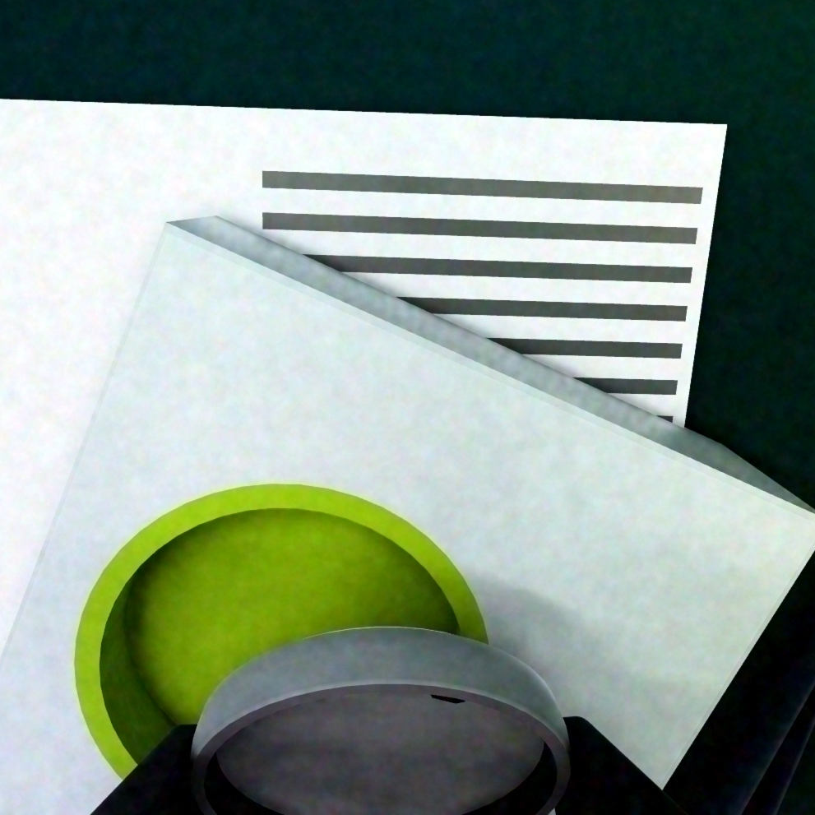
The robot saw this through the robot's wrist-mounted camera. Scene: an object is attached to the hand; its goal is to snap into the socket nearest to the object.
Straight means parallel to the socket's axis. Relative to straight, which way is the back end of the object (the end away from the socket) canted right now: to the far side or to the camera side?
Far side
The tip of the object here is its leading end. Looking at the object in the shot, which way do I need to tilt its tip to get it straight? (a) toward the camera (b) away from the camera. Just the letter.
b
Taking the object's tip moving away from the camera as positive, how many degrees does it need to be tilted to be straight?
23.1°
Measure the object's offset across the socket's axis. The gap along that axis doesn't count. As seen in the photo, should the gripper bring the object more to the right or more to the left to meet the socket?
It should bring it more to the left.
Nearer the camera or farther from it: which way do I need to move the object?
Farther from it.
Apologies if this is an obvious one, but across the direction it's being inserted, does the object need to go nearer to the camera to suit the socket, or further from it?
further
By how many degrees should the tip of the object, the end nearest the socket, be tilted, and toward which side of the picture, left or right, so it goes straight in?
2.1° to the right
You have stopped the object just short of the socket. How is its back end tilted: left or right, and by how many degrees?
Right, 2.1°
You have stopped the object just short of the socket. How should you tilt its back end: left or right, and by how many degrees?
Left, 2.1°
